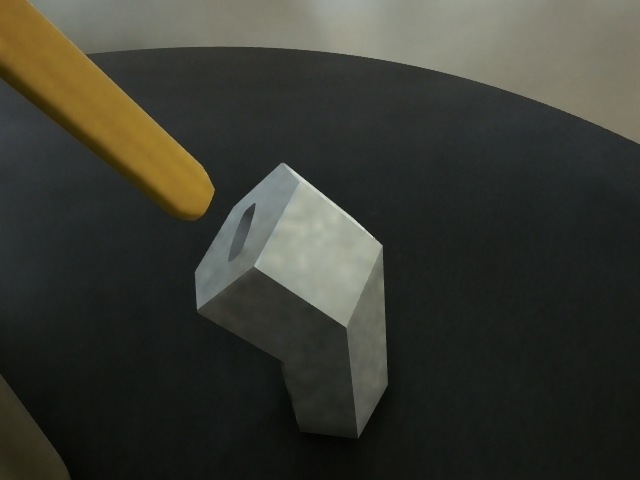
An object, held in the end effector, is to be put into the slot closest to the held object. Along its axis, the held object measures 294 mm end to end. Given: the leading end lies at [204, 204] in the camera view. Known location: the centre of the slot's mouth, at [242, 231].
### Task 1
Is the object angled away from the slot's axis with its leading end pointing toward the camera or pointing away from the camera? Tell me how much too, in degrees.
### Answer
Away, 6 degrees
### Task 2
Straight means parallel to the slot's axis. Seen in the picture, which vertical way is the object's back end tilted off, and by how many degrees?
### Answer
Up, 5°
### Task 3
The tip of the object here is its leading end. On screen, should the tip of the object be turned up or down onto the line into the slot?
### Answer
up
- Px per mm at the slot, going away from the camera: 1.0
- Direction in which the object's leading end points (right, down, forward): [0.63, 0.60, 0.50]
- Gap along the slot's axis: 13 mm
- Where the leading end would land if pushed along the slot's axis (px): [242, 230]
